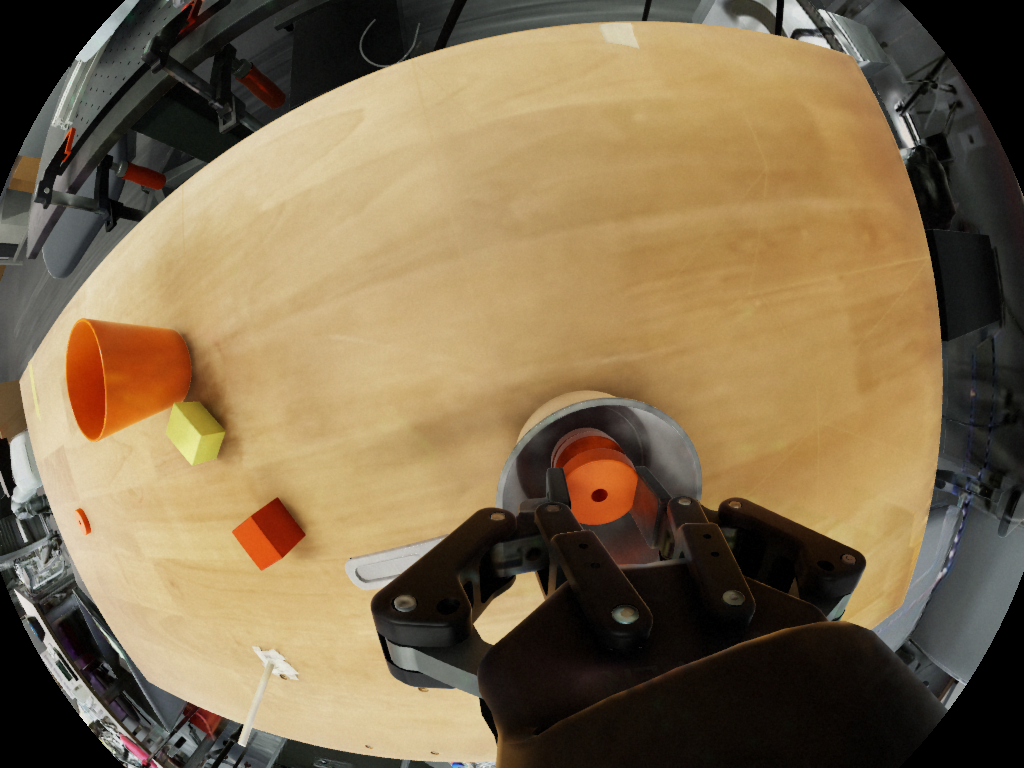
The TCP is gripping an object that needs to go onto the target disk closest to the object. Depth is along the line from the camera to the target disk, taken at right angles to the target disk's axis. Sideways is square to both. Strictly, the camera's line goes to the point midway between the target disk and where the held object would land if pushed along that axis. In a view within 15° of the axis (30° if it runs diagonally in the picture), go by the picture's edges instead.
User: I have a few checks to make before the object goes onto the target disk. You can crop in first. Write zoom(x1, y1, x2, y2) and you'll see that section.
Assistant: zoom(510, 390, 660, 540)
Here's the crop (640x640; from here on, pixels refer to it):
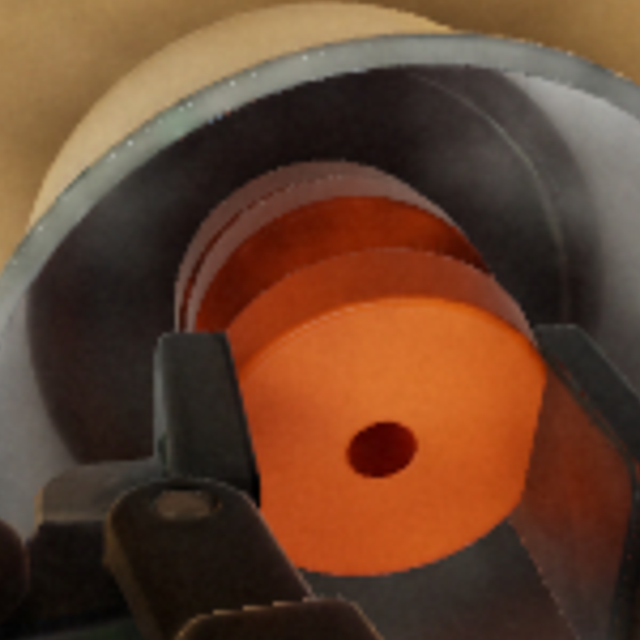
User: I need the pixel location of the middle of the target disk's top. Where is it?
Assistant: (351, 351)
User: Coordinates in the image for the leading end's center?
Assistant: (369, 391)
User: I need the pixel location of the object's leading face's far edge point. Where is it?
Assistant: (425, 503)
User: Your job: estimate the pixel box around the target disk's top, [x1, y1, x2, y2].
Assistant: [193, 198, 504, 492]
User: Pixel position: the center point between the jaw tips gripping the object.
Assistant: (366, 410)
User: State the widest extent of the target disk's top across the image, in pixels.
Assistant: 321
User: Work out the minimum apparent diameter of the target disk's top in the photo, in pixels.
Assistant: 289
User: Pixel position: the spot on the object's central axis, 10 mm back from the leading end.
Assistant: (385, 448)
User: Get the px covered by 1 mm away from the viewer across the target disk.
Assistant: 7.9
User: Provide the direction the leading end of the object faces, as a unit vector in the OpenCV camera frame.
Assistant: [0.03, -0.36, 0.93]
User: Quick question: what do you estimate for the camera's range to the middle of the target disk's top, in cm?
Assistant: 18.6 cm
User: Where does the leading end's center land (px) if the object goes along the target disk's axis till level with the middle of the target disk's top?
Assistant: (350, 350)
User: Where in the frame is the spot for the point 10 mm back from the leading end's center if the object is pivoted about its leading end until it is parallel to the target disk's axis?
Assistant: (386, 428)
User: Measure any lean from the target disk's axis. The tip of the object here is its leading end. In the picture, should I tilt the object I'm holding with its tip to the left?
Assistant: Yes
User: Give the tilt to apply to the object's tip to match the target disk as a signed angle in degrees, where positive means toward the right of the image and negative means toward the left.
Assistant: -5.7°
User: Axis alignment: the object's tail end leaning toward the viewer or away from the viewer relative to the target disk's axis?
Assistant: Away
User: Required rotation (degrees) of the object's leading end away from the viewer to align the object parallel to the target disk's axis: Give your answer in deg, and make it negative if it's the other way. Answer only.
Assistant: 12.5
